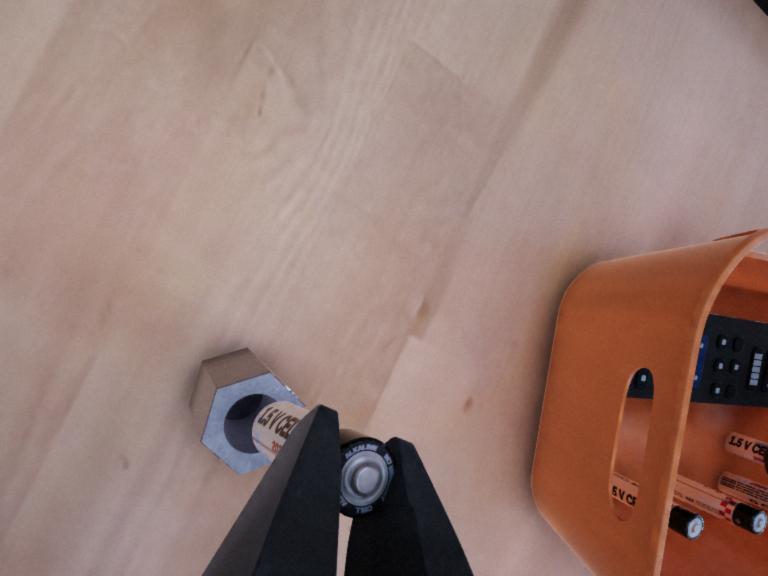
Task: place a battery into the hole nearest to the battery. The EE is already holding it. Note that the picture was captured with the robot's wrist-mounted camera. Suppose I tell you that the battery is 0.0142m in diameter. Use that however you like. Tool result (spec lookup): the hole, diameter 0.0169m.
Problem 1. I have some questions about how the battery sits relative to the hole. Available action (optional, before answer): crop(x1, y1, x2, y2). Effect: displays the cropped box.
crop(150, 346, 380, 576)
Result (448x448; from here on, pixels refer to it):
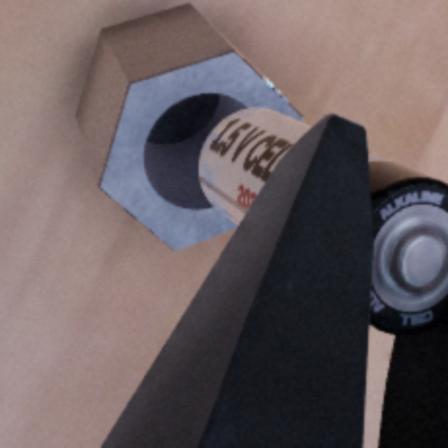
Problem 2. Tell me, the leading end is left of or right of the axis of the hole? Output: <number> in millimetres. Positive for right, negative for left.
+2.9
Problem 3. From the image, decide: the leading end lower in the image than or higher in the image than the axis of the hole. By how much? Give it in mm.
Higher, 3.4 mm
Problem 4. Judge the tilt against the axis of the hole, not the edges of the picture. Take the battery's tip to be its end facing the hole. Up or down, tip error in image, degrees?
Down 8°
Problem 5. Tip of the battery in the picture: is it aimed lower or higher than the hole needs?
lower
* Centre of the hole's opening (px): [204, 151]
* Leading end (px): [251, 162]
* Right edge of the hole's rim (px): [263, 143]
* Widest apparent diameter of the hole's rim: 125 px
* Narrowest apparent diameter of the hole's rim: 110 px
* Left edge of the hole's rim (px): [143, 159]
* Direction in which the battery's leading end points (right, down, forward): [-0.47, 0.04, 0.88]
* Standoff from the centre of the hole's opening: 16.2 mm
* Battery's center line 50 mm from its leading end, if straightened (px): [381, 342]
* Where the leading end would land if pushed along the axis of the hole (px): [224, 125]
